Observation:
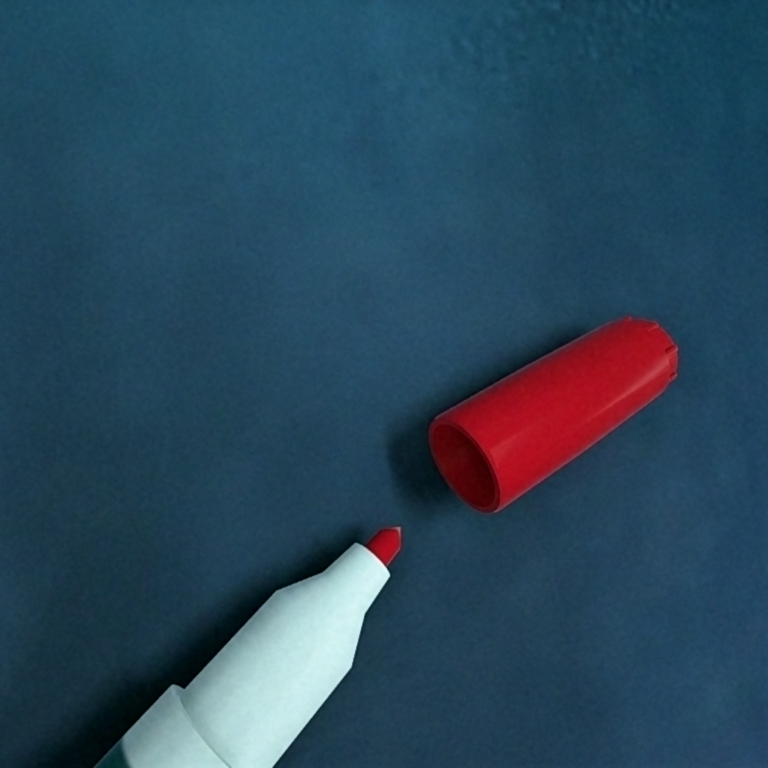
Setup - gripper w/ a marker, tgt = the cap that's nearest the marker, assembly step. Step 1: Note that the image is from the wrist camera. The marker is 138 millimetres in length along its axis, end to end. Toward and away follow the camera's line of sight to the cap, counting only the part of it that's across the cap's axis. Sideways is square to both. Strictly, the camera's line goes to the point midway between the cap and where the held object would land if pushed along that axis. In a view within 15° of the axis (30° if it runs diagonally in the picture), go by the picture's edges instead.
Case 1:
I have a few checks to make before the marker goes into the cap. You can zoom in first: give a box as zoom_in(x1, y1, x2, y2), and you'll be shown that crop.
zoom_in(200, 380, 540, 720)
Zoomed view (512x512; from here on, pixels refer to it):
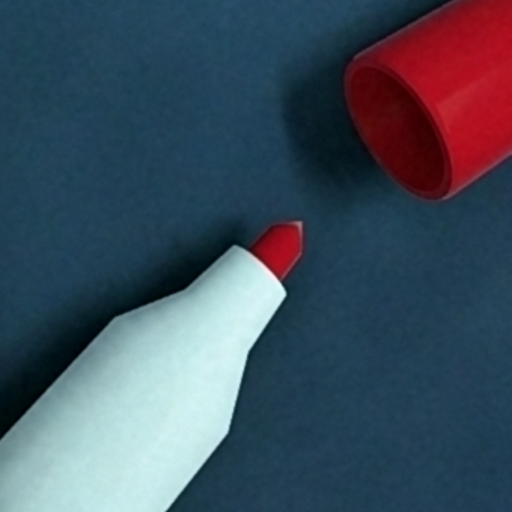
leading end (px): (301, 221)
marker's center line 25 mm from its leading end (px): (116, 436)
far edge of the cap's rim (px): (370, 145)
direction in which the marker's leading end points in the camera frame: [0.65, -0.62, 0.44]
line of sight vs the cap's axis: 64°
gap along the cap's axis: 12 mm
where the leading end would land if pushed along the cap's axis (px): (395, 159)
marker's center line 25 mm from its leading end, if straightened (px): (70, 371)
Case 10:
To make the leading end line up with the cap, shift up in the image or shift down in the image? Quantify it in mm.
up, 3 mm
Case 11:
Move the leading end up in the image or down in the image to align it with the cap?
up
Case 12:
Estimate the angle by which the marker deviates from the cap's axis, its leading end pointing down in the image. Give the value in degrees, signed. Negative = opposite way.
-15
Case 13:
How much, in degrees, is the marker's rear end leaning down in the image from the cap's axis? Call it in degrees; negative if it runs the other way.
15
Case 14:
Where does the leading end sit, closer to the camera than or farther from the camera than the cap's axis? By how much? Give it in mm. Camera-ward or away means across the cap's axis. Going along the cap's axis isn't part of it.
farther, 4 mm
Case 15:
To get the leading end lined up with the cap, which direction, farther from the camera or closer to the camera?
closer
